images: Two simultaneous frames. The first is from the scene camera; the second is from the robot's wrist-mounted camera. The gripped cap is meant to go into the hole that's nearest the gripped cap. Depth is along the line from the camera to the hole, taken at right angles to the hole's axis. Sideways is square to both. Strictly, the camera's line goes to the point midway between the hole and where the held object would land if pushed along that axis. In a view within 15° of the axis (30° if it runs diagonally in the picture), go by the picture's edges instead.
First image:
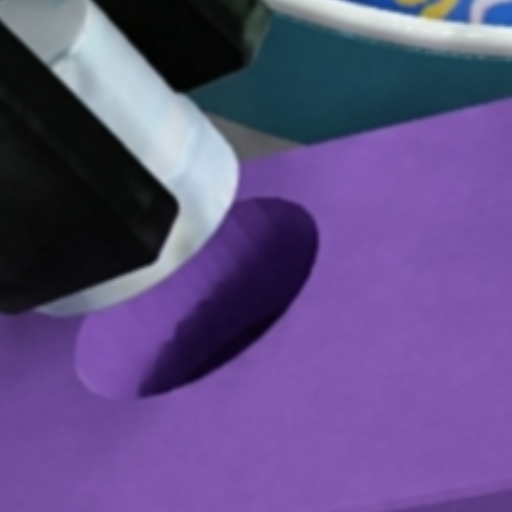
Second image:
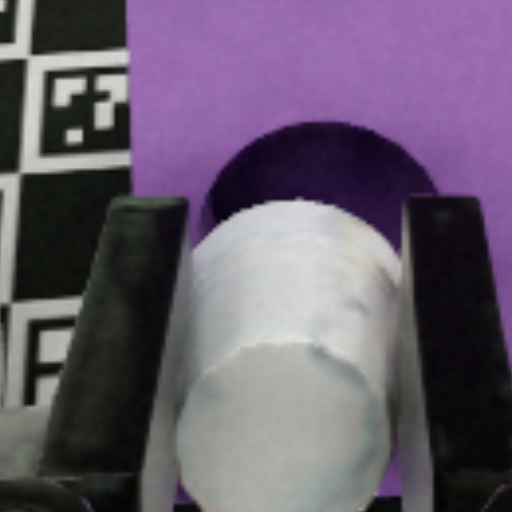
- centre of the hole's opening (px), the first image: (195, 296)
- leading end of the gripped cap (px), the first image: (128, 226)
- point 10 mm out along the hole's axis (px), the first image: (141, 223)
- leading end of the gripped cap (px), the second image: (293, 315)
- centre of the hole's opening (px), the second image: (322, 243)
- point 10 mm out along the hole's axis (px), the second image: (320, 287)
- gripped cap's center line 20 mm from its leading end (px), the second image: (285, 418)
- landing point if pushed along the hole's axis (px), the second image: (296, 279)
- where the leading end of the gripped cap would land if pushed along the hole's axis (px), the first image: (170, 283)
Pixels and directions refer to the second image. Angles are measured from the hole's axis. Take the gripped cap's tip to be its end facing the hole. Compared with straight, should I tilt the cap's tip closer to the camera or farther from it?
Closer to the camera.
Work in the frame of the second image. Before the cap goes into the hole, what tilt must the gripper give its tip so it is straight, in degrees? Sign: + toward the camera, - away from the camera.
+3°
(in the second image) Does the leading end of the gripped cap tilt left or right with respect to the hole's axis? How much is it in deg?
0 degrees
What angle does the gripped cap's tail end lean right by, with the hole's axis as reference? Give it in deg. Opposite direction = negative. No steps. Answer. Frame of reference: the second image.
0
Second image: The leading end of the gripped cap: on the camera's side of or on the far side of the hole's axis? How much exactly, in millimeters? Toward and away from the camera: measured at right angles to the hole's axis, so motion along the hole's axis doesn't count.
far side, 4.3 mm
